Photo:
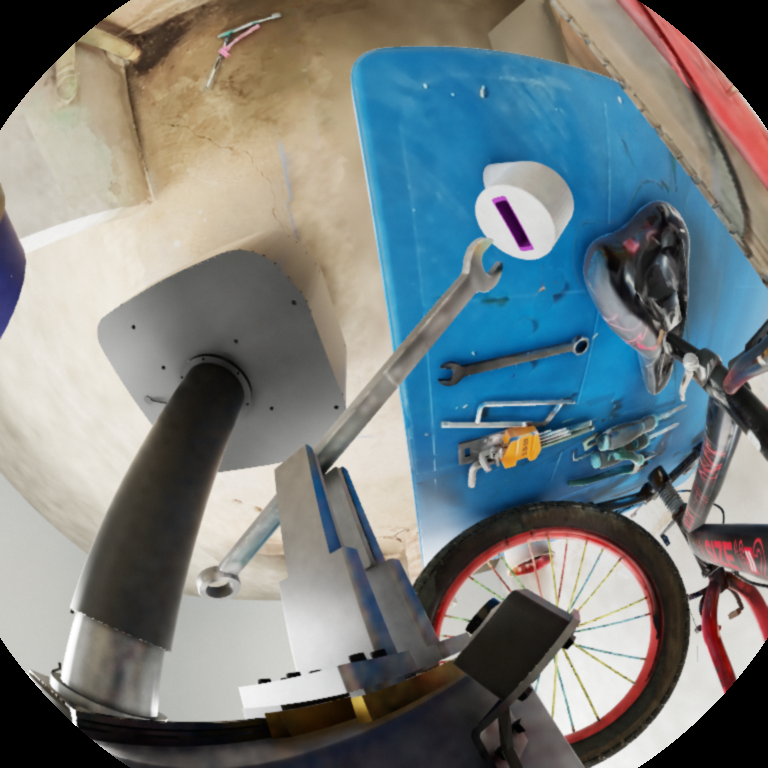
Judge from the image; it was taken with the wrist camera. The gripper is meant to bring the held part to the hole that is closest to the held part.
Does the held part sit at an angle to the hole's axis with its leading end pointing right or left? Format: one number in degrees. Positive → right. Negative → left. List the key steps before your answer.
Leading end at (495, 251)
50 mm back along its center line: (441, 315)
If it were straight, that would be at (444, 314)
The difference has a component of 1.4 px left
At about 2.18 px/mm, that's 1.4 / 2.18 = 0.6 mm
Its rear end leans asin(0.6 / 50) = 1° that way, so its leading end points right
=> 1
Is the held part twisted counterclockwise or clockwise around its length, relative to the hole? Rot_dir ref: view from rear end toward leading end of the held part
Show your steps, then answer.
Across its leading end, its midline runs from (489, 236) to (501, 265)
Matched to the hole, that would run from (486, 236) to (504, 265)
So it's rolled about 12° clockwise
=> Clockwise
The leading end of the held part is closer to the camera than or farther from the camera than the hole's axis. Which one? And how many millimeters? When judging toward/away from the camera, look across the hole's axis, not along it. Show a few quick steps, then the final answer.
Leading end at (495, 251), hole at (513, 224)
Gap along the axis ≈ 29.7 mm
Pushed straight in, it lands at (518, 223)
Its miss has a component of 3.8 px closer to the camera
Scale that way ≈ 1.2 px/mm
Offset = 3.8 / 1.2 = 3.2 mm
=> 3.2 mm closer
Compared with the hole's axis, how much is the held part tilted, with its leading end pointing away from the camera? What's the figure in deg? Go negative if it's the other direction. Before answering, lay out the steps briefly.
If it were straight, the held part would be seen about 48° from end-on
It's seen about 51° from end-on
Its rear end leans 51 - 48 = 3° farther from the camera, so its leading end points closer to the camera
=> -3
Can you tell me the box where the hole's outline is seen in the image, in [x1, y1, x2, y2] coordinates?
[494, 199, 531, 247]
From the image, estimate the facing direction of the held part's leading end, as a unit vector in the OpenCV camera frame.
[0.64, -0.76, 0.13]
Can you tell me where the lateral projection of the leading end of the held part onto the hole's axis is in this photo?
(490, 252)
